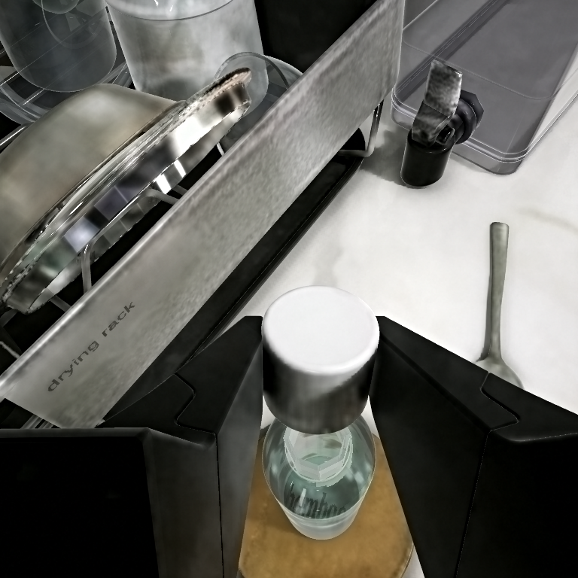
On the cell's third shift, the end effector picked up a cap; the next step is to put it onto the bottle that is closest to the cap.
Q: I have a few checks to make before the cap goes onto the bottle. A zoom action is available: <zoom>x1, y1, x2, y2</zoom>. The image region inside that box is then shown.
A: <zoom>190, 220, 450, 480</zoom>
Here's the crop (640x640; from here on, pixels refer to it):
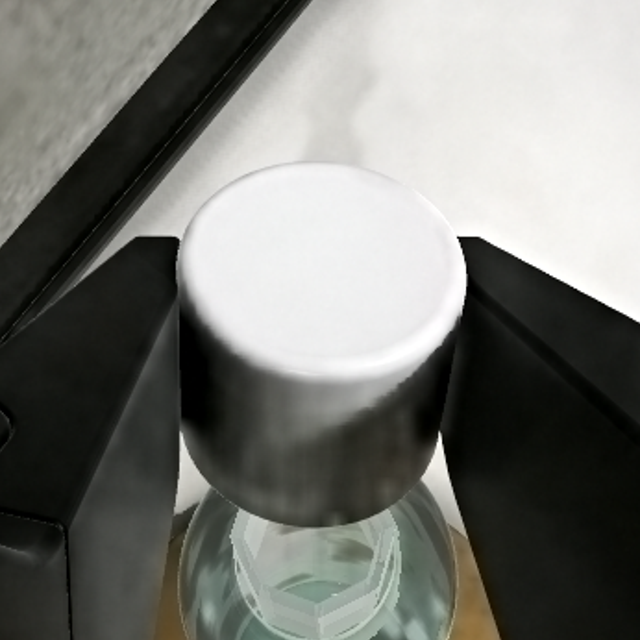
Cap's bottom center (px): [308, 413]
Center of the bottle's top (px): [312, 530]
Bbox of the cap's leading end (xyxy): [179, 312, 437, 530]
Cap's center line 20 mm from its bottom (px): [321, 264]
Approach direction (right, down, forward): [0.07, 0.49, 0.87]
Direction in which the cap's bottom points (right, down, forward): [-0.01, 0.72, 0.70]
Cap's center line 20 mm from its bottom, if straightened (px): [303, 329]
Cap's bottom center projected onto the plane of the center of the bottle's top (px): [313, 496]
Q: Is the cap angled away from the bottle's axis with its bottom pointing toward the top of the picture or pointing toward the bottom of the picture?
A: Down
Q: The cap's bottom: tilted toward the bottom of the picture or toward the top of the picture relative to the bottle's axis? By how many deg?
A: Down, 17 degrees
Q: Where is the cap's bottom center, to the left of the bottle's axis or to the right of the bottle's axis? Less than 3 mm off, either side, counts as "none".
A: none
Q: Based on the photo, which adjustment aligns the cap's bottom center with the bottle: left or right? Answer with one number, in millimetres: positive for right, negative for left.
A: -0.2
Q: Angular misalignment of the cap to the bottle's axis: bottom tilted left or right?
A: Left
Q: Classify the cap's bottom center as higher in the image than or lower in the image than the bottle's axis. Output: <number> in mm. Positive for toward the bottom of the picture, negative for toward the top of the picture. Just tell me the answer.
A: -3.7
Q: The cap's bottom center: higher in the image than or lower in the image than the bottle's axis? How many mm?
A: Higher, 3.7 mm
